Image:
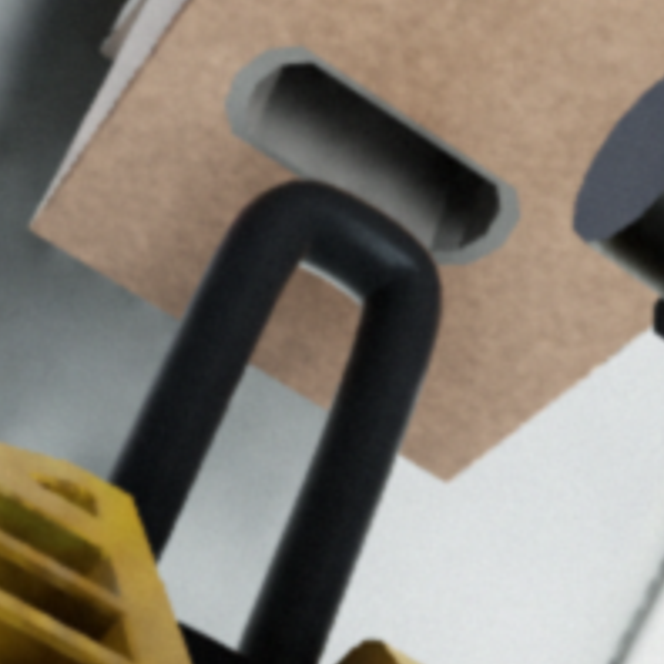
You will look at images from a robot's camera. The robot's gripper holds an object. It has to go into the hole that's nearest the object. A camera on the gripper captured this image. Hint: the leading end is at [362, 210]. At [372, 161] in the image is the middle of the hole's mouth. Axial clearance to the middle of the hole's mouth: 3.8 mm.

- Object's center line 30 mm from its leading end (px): [229, 528]
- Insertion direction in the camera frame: [0.29, -0.80, 0.52]
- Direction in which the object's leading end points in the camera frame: [0.36, -0.88, 0.32]
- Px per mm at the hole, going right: 12.2
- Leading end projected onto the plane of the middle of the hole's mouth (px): [375, 179]
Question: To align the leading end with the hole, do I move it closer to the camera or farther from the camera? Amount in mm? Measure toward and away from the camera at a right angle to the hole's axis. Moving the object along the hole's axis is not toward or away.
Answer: Closer, 2 mm
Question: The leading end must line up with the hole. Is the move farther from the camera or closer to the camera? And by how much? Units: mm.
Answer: Closer, 2 mm
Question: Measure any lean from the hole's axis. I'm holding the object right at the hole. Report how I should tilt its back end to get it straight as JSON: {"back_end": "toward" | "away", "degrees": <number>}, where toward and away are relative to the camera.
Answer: {"back_end": "toward", "degrees": 13}
